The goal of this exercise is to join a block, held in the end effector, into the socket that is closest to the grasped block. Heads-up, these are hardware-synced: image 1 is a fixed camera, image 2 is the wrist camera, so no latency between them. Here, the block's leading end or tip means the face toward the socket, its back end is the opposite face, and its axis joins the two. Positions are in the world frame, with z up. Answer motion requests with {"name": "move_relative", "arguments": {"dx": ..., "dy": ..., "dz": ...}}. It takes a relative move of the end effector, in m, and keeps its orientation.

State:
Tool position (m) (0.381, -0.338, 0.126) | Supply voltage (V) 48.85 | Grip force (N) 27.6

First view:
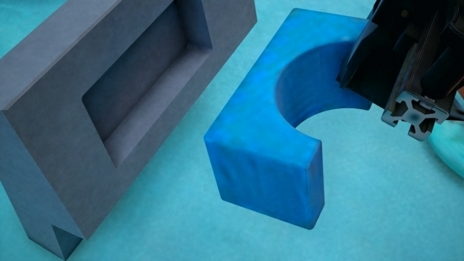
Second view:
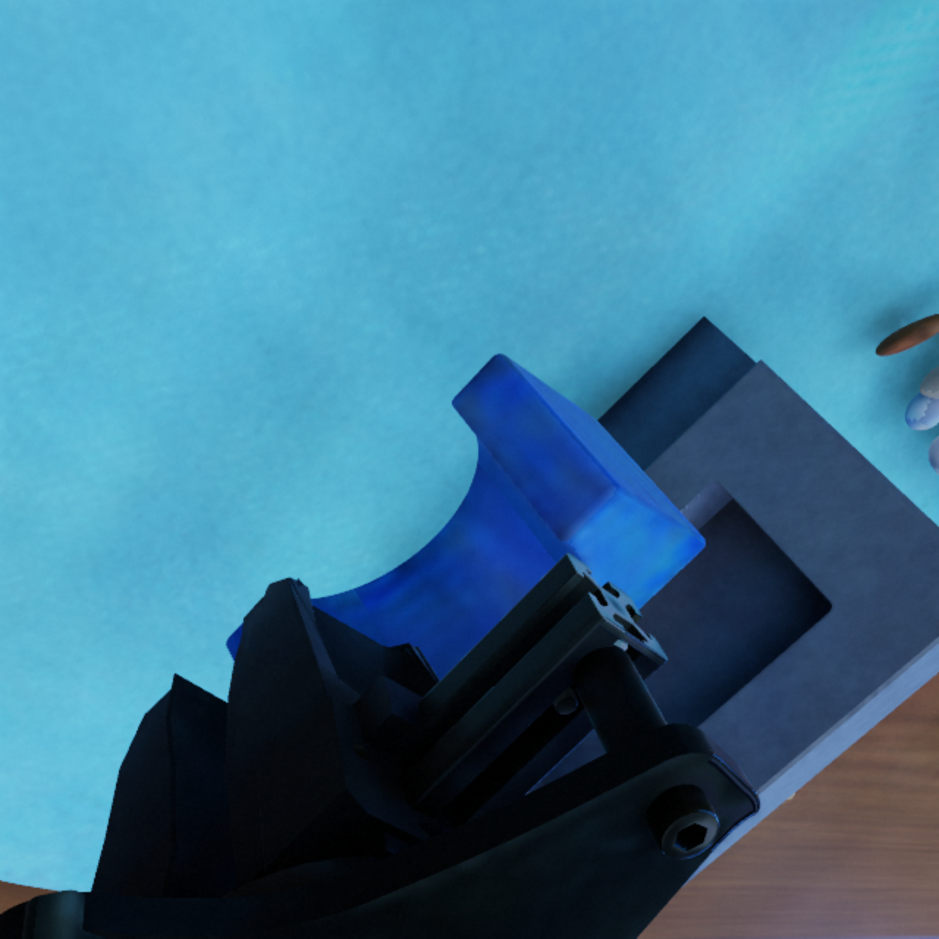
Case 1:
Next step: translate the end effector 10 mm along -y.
{"name": "move_relative", "arguments": {"dx": 0.000, "dy": -0.010, "dz": 0.000}}
